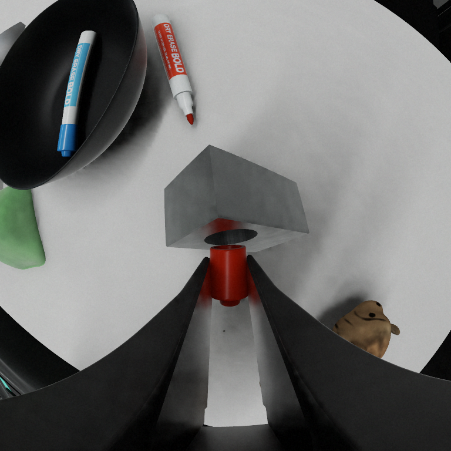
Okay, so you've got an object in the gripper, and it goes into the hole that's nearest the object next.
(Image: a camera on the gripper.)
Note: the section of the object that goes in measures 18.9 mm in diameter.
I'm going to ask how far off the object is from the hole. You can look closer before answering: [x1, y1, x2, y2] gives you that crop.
[180, 200, 290, 310]
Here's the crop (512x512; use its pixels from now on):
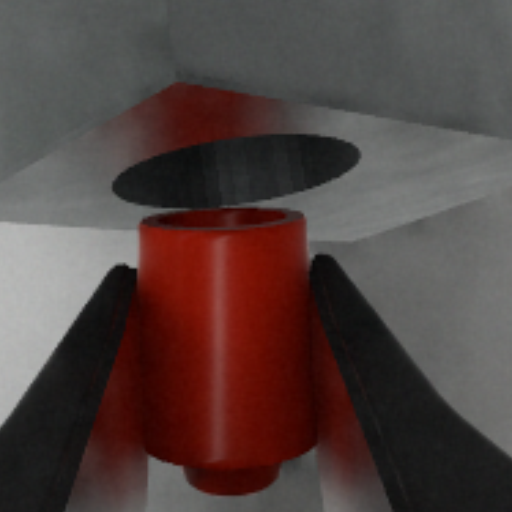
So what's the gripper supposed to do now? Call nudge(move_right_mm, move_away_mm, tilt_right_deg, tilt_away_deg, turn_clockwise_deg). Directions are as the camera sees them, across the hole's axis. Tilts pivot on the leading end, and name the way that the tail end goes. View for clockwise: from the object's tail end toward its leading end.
nudge(2.0, -1.6, 5, -21, 0)
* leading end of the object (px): [222, 217]
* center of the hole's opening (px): [236, 175]
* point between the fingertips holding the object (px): [215, 283]
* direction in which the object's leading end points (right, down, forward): [-0.04, -1.00, -0.04]
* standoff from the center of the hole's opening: 4 mm
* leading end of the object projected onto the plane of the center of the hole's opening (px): [217, 182]
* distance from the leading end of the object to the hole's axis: 3 mm
